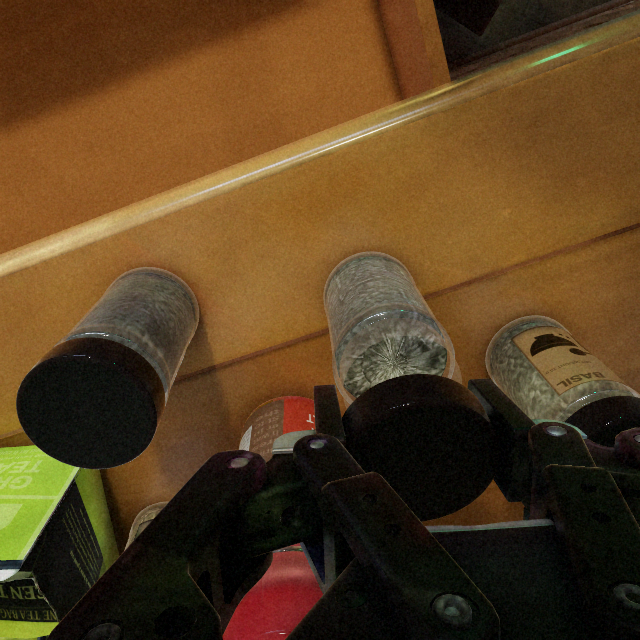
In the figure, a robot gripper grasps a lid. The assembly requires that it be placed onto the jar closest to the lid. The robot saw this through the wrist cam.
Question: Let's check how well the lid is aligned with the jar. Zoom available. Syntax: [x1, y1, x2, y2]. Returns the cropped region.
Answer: [260, 270, 540, 550]
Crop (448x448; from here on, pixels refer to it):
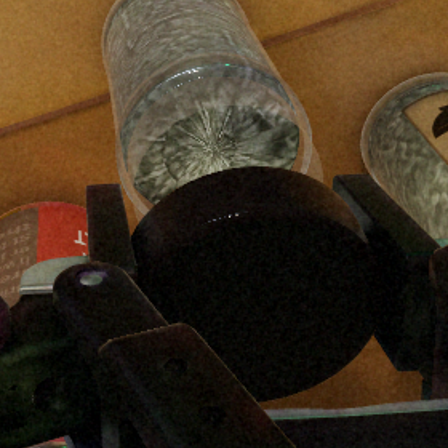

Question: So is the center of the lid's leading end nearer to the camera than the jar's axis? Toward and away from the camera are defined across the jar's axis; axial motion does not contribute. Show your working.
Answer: Leading end at [242, 265], jar at [215, 157]
Gap along the axis ≈ 35.6 mm
Pushed straight on, it lands at [209, 169]
Its miss has a component of 9.5 px further from the camera
Scale that way ≈ 3.85 px/mm
Offset = 9.5 / 3.85 = 2.5 mm
Answer: No

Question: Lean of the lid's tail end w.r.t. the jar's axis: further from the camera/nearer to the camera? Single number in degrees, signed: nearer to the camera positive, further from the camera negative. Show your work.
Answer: Leading end at [242, 265]
10 mm back along its center line: [253, 303]
If it were straight, that would be at [254, 300]
The difference has a component of 3.0 px further from the camera
At about 4.54 px/mm, that's 3.0 / 4.54 = 0.7 mm
Its tail end leans asin(0.7 / 10) = 4° that way, so its leading end points nearer to the camera
Answer: -4

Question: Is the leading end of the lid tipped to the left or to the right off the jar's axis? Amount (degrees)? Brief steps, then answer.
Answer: Leading end at [242, 265]
10 mm back along its center line: [253, 303]
If it were straight, that would be at [254, 300]
The difference has a component of 1.4 px to the left
At about 5.74 px/mm, that's 1.4 / 5.74 = 0.2 mm
Its tail end leans asin(0.2 / 10) = 1° that way, so its leading end points to the right
Answer: Right, 1°

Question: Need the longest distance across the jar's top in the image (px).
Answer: 197 px

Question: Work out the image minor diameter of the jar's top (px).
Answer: 168 px

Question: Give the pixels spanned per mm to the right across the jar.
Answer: 4.5

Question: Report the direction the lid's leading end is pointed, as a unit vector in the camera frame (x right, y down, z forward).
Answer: [-0.05, -0.47, 0.88]
